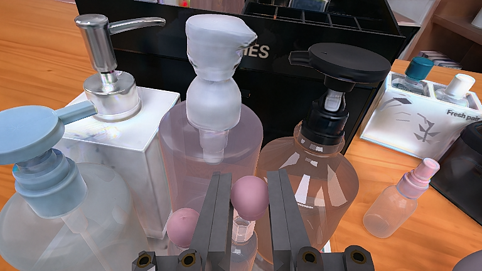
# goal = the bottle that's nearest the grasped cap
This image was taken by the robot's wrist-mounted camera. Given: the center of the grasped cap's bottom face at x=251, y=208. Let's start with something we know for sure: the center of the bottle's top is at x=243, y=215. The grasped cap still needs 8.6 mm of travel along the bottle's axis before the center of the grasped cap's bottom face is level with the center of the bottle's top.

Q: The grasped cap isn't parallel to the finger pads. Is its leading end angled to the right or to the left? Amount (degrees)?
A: 0°
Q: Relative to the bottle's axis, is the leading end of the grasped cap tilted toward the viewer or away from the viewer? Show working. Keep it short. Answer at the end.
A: If it were straight, the grasped cap would be seen about 33° from end-on
It's seen about 38° from end-on
Its tail end leans 38 - 33 = 5° away from the viewer, so its leading end points toward the viewer
Final answer: toward
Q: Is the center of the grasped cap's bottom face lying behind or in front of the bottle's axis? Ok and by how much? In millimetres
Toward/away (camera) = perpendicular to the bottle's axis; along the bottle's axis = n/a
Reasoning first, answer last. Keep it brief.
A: Leading end at x=251, y=208, bottle at x=243, y=215
Gap along the axis ≈ 8.6 mm
Pushed straight on, it lands at x=249, y=215
Its miss has a component of 1.2 px away from the viewer
Scale that way ≈ 1.3 px/mm
Offset = 1.2 / 1.3 = 0.9 mm
Final answer: behind, 0.9 mm
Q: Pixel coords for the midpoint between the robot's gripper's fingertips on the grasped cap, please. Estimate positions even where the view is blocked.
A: x=250, y=185
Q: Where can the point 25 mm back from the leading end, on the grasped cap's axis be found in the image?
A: x=249, y=182
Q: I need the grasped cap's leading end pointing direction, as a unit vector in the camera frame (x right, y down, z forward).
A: [0.07, 0.81, 0.58]
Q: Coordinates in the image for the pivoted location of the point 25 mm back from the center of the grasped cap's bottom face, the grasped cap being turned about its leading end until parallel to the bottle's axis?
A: x=256, y=185
